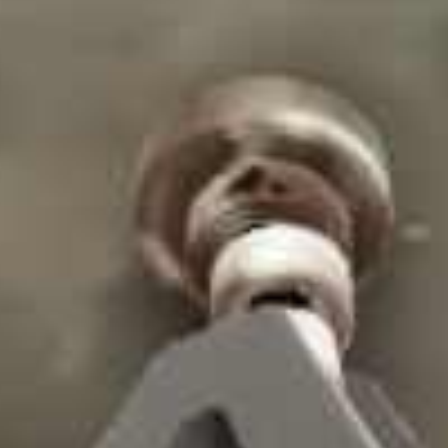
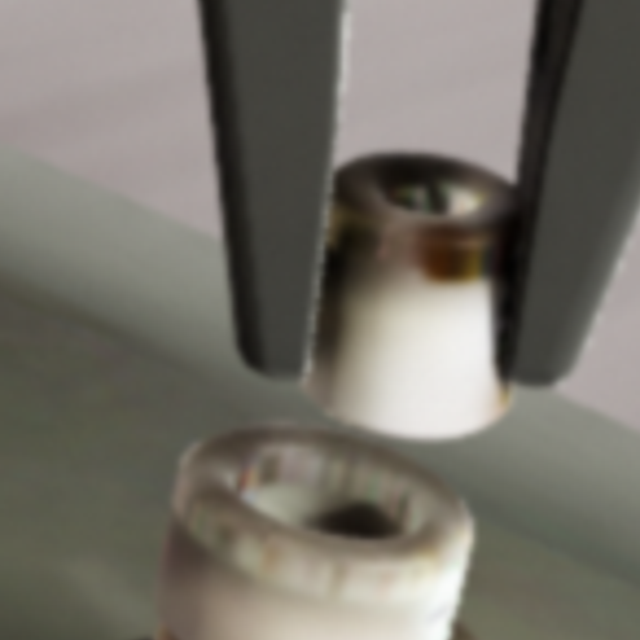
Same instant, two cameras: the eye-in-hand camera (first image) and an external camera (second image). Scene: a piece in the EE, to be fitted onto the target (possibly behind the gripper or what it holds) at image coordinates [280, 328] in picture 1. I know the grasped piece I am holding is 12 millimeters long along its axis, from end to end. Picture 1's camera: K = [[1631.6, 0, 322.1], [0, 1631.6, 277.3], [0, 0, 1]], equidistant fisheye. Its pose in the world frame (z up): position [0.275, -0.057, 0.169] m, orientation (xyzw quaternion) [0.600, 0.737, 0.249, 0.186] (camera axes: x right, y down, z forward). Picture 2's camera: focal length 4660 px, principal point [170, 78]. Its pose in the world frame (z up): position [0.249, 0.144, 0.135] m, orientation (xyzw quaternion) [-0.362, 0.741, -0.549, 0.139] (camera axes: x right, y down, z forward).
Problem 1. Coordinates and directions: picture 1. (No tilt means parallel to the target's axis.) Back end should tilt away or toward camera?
toward

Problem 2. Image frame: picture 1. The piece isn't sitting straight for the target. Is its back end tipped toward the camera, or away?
Away

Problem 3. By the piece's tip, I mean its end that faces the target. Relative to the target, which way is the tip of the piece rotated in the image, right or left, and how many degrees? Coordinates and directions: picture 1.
Left, 3 degrees

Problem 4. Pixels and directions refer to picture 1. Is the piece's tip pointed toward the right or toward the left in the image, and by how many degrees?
Toward the left, 3°

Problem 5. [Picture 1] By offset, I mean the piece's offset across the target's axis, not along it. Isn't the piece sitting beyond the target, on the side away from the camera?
No
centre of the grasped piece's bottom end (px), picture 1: [281, 343]
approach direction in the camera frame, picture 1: [-0.03, -0.59, 0.81]
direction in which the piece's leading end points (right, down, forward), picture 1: [-0.08, -0.64, 0.76]
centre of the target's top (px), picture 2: [329, 485]
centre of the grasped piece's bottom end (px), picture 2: [401, 397]
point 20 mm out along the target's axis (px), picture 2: [408, 141]
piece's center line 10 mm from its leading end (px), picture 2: [425, 223]
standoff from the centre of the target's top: 6.4 mm
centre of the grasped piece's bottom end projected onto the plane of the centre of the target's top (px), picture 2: [376, 507]
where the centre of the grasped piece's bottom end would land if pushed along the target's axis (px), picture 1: [280, 306]

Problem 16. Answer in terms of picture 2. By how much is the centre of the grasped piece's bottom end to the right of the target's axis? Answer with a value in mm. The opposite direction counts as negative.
2.6

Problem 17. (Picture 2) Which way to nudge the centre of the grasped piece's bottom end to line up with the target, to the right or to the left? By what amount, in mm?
left, 2.6 mm
